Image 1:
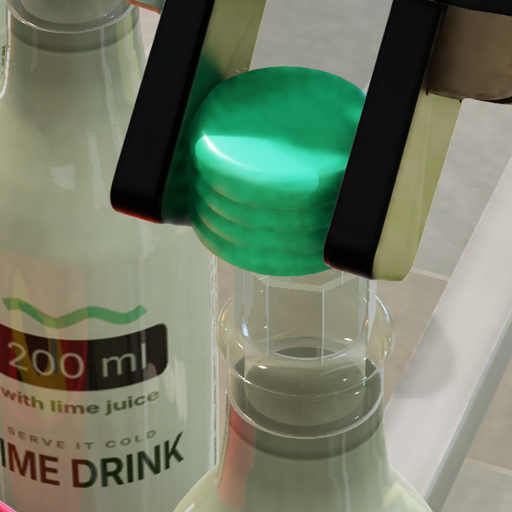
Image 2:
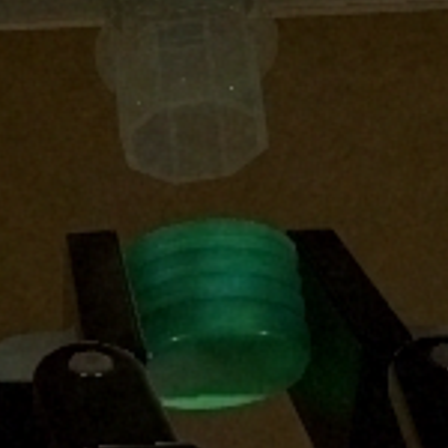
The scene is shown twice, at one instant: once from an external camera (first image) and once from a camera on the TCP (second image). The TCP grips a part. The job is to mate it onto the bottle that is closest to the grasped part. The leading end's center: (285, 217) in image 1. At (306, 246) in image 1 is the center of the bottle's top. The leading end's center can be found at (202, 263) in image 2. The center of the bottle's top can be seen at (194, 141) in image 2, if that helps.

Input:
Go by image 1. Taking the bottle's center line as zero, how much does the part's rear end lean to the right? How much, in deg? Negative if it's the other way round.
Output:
1
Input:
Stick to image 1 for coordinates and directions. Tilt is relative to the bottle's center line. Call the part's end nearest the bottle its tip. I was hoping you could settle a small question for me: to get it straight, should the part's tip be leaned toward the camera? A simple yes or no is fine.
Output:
Yes
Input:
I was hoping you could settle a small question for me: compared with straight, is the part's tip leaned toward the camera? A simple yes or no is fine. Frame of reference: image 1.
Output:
No
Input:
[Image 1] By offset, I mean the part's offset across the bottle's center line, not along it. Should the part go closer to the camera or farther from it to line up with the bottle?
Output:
Farther
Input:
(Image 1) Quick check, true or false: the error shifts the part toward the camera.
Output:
True
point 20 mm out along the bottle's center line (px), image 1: (307, 131)
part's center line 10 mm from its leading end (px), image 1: (286, 160)
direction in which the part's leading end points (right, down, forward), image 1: [0.02, 0.74, 0.67]
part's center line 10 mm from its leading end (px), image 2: (210, 329)
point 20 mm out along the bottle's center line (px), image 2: (207, 269)
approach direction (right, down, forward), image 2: [-0.01, -0.88, 0.48]
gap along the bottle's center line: 13.0 mm
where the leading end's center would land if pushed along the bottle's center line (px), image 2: (195, 184)
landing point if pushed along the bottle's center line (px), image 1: (285, 292)
